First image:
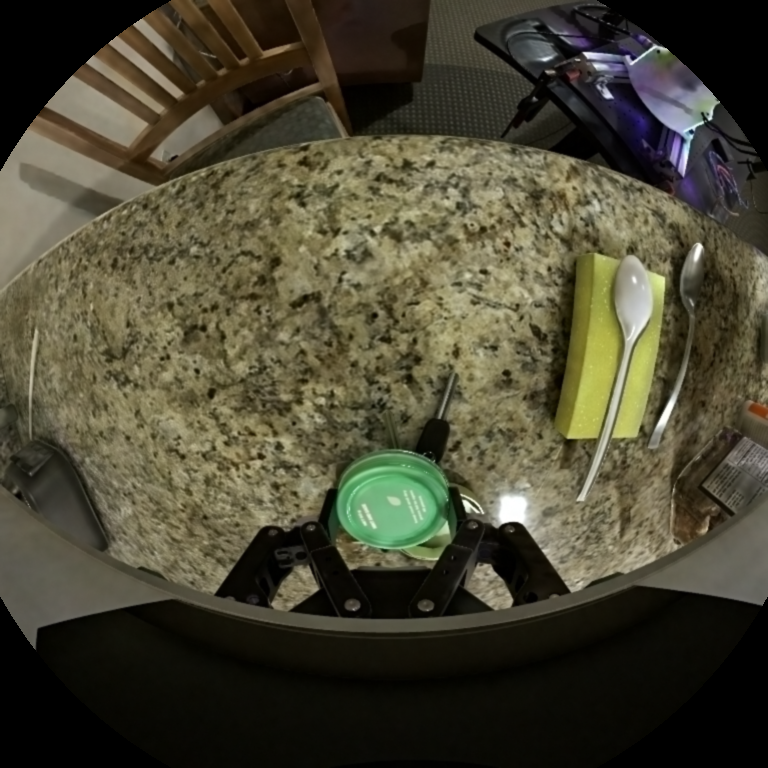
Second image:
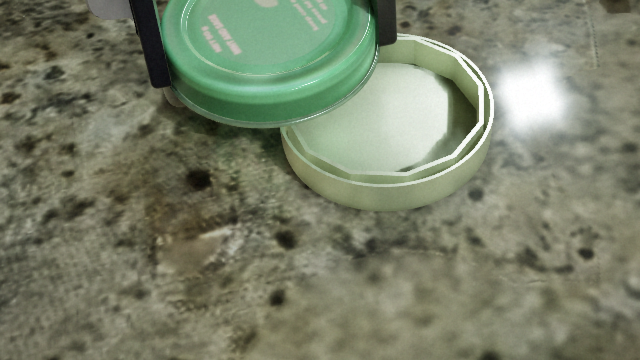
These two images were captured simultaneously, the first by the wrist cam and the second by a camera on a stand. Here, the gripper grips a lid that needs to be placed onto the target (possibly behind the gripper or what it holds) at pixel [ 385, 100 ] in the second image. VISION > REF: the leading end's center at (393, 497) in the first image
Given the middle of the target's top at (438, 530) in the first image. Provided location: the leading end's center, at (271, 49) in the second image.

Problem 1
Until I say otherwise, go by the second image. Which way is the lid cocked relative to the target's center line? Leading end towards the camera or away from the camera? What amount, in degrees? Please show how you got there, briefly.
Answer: Leading end at (271, 49)
10 mm back along its center line: (268, 26)
If it were straight, that would be at (267, 26)
The difference has a component of 0.3 px towards the camera
At about 2.0 px/mm, that's 0.3 / 2.0 = 0.2 mm
Its tail end leans asin(0.2 / 10) = 1° that way, so its leading end points away from the camera
Answer: 1 degree away

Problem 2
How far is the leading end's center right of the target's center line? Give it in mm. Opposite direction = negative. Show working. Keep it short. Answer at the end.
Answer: Leading end at (271, 49), target at (385, 100)
Gap along the axis ≈ 1.4 mm
Pushed straight on, it lands at (271, 52)
Its miss has a component of 108.7 px left
Scale that way ≈ 3.09 px/mm
Offset = 108.7 / 3.09 = 35.2 mm
Answer: -35.2

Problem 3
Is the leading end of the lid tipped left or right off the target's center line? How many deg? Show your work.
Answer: Leading end at (271, 49)
10 mm back along its center line: (268, 26)
If it were straight, that would be at (267, 26)
The difference has a component of 0.5 px right
At about 3.08 px/mm, that's 0.5 / 3.08 = 0.2 mm
Its tail end leans asin(0.2 / 10) = 1° that way, so its leading end points left
Answer: 1 degree left

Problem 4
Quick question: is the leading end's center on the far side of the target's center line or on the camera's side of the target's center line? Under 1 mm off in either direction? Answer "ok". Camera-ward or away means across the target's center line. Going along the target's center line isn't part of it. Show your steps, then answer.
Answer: The second image: leading end at (271, 49), target at (385, 100)
The first image: leading end at (393, 497), target at (438, 530)
Let g be the gap along the axis, d the offset away from the second image's camera, and s the offset to the right in the second image
s ≈ -35.2 mm
In the second image it looks 18.1 mm out along the axis: 0.71 g + 0.7 d + 0.06 s = 18.1
In the first image it looks -25.6 mm out along the axis: 0.7 g - 0.68 d + 0.22 s = -25.6
Solving: g = 1.3 mm, d = 27.6 mm
Answer: far side
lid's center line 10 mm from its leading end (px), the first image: (393, 507)
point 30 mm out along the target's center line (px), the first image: (443, 562)
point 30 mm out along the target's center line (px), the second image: (383, 26)
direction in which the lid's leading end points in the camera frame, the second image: [0.05, 0.63, 0.77]
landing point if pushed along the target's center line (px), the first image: (393, 496)
